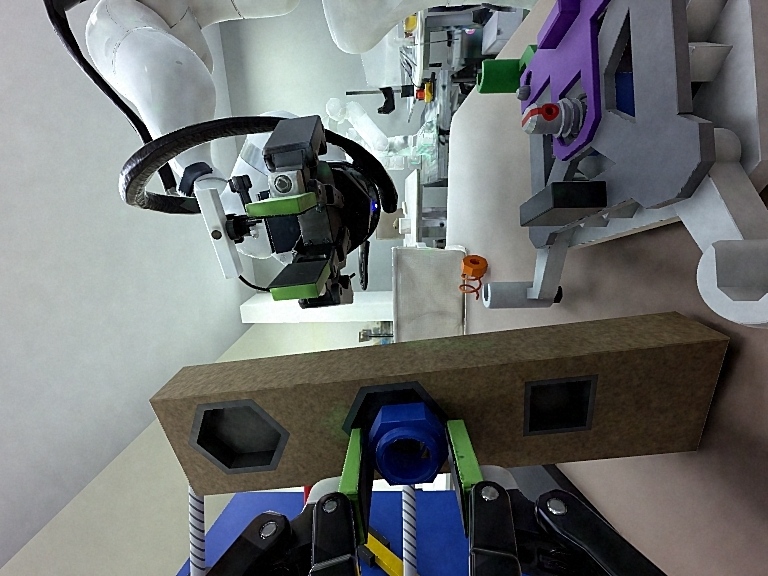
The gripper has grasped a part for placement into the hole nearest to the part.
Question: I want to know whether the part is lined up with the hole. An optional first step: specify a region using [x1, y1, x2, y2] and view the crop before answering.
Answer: [320, 360, 500, 540]
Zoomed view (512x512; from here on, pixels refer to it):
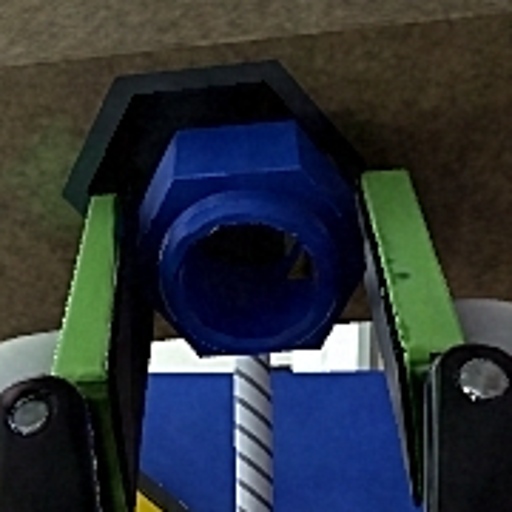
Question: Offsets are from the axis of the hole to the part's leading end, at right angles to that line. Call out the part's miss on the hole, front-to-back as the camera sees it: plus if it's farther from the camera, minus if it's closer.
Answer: +3 mm
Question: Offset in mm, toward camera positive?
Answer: -3 mm
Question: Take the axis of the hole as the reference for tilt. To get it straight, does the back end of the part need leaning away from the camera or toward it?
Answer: Away from the camera
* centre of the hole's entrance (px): x=212, y=179
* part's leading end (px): x=246, y=212
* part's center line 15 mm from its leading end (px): x=249, y=281
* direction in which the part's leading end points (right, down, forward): [0.04, -0.24, 0.97]
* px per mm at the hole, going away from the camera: 4.5
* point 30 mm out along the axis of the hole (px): x=218, y=340
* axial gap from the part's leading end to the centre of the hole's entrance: 5 mm
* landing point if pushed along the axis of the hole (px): x=244, y=190
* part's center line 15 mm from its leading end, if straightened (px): x=252, y=289
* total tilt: 7 degrees
